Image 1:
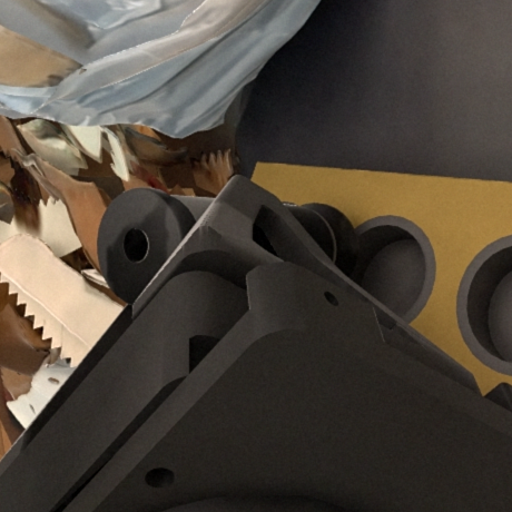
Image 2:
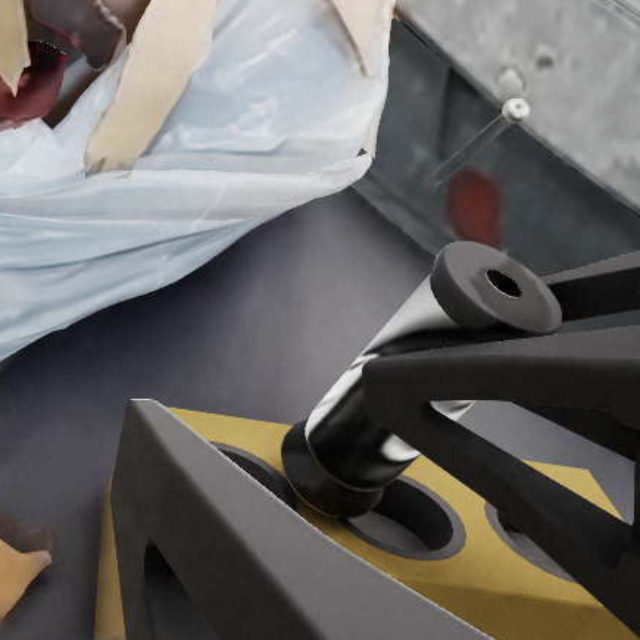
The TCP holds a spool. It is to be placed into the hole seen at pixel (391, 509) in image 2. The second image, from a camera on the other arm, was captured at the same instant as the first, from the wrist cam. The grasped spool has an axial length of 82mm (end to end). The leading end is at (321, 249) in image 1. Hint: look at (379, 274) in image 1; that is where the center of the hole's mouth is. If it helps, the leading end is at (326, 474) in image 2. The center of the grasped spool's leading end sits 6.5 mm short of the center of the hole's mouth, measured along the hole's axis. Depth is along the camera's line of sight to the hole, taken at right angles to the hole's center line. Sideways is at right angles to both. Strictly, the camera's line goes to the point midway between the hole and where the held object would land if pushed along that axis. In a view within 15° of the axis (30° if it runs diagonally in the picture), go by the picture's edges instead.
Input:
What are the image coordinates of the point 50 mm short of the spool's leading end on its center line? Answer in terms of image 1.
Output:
(223, 247)
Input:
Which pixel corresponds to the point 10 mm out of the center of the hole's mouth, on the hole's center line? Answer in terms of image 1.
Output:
(361, 263)
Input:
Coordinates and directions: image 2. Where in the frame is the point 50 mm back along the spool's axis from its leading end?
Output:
(427, 367)
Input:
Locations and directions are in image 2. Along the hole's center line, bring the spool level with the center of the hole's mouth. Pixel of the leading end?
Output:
(319, 492)
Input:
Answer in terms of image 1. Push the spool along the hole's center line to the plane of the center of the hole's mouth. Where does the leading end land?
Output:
(333, 255)
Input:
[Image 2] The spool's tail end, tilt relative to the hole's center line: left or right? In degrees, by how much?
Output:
Right, 14.6 degrees
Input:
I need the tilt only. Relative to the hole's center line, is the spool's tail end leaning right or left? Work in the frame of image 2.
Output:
Right
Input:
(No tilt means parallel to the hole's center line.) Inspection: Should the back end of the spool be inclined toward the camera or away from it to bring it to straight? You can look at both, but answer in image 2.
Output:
The back end should be inclined 11.8° away from the camera.
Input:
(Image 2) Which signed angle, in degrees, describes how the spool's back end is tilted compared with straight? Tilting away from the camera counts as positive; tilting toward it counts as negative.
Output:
-11.8°
